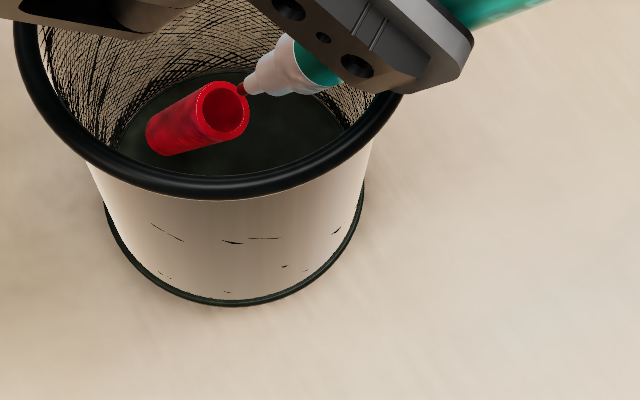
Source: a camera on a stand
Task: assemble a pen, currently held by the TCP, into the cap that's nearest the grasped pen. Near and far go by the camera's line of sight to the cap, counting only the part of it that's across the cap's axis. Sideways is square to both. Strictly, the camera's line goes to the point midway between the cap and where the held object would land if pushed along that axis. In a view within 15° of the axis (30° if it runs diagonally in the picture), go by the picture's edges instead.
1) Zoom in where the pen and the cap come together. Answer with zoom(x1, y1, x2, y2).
zoom(190, 40, 310, 160)
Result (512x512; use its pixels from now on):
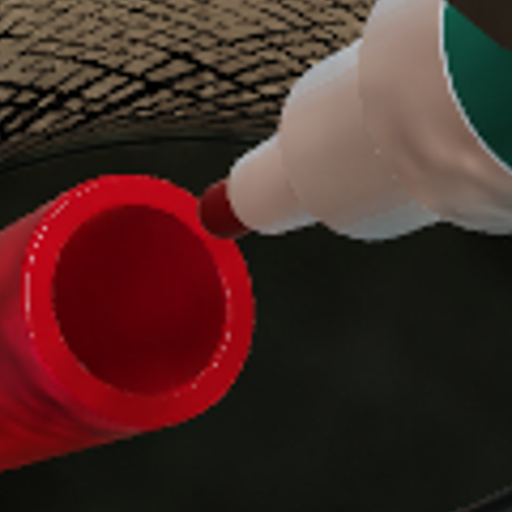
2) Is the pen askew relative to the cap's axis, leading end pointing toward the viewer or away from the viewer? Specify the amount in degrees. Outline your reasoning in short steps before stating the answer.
Leading end at (214, 216)
30 mm back along its center line: (445, 109)
If it were straight, that would be at (452, 111)
The difference has a component of 4.8 px toward the viewer
At about 15.0 px/mm, that's 4.8 / 15.0 = 0.3 mm
Its rear end leans asin(0.3 / 30) = 1° that way, so its leading end points away from the viewer
=> away, 1°
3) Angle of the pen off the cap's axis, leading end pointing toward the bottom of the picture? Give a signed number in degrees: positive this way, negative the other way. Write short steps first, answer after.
Leading end at (214, 216)
30 mm back along its center line: (445, 109)
If it were straight, that would be at (452, 111)
The difference has a component of 4.0 px toward the top of the picture
At about 18.05 px/mm, that's 4.0 / 18.05 = 0.2 mm
Its rear end leans asin(0.2 / 30) = 0° that way
=> 0
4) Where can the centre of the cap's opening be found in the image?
(141, 299)
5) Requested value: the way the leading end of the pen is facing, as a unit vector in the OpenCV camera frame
[-0.51, 0.09, 0.86]
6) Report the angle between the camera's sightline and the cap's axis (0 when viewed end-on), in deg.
27°
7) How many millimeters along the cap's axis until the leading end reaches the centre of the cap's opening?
11.1 mm
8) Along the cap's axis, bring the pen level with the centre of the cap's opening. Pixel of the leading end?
(139, 249)
